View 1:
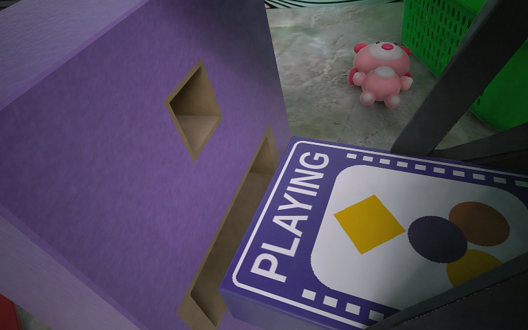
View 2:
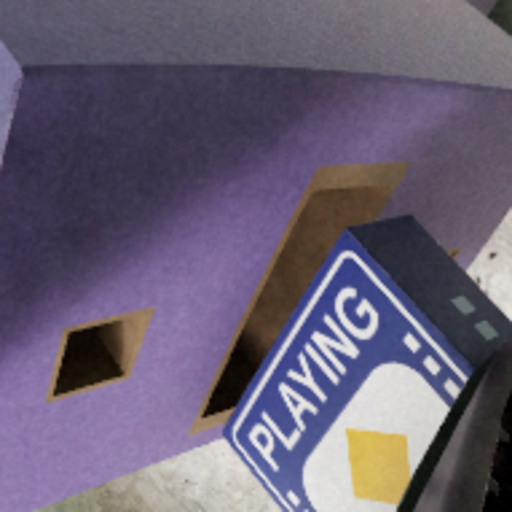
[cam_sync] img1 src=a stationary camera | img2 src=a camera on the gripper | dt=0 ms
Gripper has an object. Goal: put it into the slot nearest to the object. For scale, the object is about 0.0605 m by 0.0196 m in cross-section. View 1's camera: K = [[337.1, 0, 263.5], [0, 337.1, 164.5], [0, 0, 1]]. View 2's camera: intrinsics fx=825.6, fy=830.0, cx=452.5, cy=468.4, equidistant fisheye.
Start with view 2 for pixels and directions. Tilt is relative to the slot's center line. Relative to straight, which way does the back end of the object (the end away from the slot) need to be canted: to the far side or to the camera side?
Camera side
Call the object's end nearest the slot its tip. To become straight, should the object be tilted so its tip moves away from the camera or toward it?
It should be tilted so its tip moves away from the camera.
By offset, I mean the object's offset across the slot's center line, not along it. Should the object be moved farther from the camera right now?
Yes
